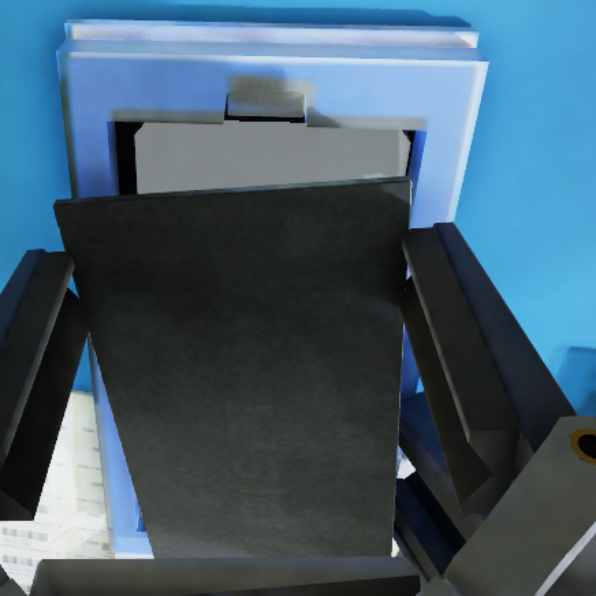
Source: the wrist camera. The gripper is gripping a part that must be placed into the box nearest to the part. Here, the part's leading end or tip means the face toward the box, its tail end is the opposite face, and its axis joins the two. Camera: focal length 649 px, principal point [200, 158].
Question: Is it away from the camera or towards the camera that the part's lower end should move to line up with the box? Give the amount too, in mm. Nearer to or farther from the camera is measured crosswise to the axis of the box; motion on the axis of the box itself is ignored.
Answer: towards, 4.2 mm
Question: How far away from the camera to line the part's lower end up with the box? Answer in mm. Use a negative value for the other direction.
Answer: -4.2
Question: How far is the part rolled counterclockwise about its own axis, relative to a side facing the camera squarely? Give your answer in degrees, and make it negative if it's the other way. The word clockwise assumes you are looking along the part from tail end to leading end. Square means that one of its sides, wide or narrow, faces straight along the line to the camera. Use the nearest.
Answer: +4
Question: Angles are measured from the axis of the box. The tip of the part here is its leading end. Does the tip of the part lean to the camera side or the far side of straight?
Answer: It leans to the camera side, by 3°.
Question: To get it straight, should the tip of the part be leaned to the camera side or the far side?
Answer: Lean it 3° to the far side.
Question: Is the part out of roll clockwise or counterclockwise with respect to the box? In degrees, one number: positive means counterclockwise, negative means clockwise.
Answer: +7
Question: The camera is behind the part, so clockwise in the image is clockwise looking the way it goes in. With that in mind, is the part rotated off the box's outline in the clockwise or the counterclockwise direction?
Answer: It's rotated off in the counterclockwise direction.
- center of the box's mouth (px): [251, 367]
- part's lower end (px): [256, 436]
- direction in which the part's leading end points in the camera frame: [0.06, -0.51, 0.86]
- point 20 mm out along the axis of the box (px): [252, 420]
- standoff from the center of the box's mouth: 22.1 mm
